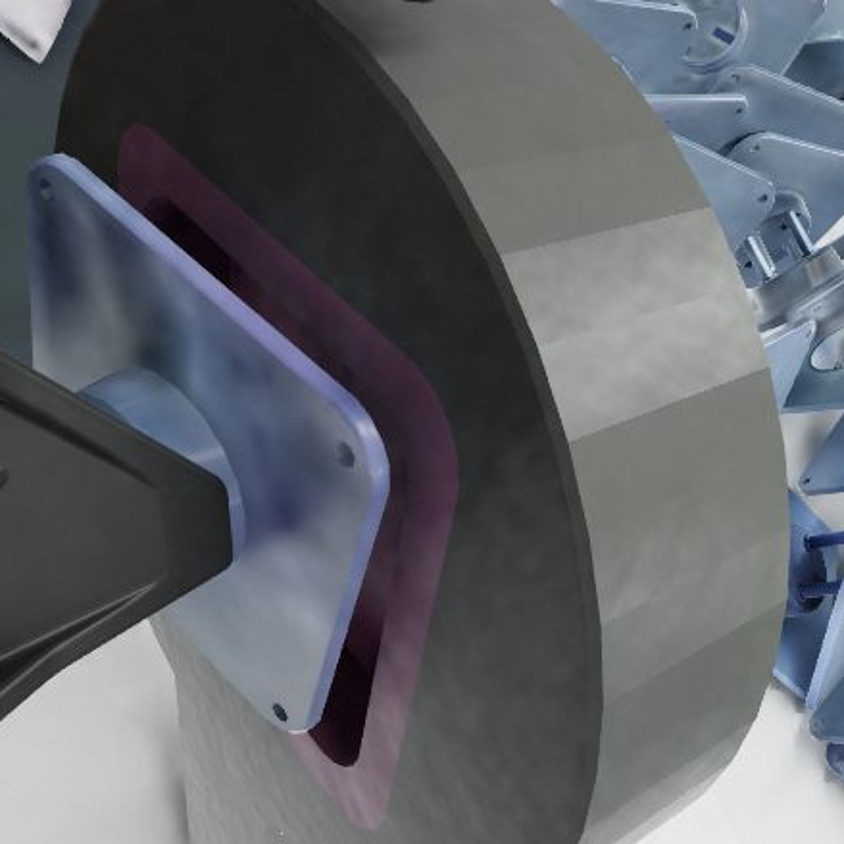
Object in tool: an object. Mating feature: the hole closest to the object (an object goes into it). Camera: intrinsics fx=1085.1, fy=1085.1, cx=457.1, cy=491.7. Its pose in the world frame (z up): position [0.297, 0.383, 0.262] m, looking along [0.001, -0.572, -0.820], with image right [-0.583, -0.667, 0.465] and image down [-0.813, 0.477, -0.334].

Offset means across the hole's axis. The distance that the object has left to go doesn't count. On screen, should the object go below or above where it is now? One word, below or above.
below
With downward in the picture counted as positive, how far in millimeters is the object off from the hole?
-6.1 mm
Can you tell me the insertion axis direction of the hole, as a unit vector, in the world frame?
[-0.21, -0.98, 0.00]
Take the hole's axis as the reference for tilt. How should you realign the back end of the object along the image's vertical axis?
Tilt it up
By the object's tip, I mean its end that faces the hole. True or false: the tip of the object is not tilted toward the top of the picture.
False
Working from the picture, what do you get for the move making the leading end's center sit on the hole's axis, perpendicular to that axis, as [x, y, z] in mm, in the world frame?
[-4.3, 0.9, -7.9]
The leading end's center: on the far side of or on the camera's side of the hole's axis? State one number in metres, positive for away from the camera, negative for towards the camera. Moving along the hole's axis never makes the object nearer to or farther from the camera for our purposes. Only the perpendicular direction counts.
-0.0066
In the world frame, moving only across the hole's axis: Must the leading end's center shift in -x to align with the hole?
Yes
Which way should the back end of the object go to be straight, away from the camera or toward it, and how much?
Away from the camera, 6 degrees.
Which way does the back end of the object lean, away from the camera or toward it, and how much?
Toward the camera, 6 degrees.
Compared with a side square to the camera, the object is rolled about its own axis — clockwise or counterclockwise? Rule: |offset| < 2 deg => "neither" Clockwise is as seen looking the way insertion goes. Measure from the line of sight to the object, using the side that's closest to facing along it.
Counterclockwise
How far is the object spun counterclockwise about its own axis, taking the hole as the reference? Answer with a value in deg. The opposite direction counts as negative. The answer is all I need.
-8
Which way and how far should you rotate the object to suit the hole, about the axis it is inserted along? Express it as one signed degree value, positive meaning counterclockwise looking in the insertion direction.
+8°
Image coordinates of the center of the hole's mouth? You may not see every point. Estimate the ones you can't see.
(248,488)
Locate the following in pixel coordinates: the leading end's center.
(190,461)
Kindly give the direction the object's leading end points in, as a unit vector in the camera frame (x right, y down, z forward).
[0.65, -0.43, 0.62]
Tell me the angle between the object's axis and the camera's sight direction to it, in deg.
62 deg
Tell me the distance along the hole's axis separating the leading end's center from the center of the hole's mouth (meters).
0.0098 m
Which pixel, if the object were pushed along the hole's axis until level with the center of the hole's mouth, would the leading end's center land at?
(253,441)
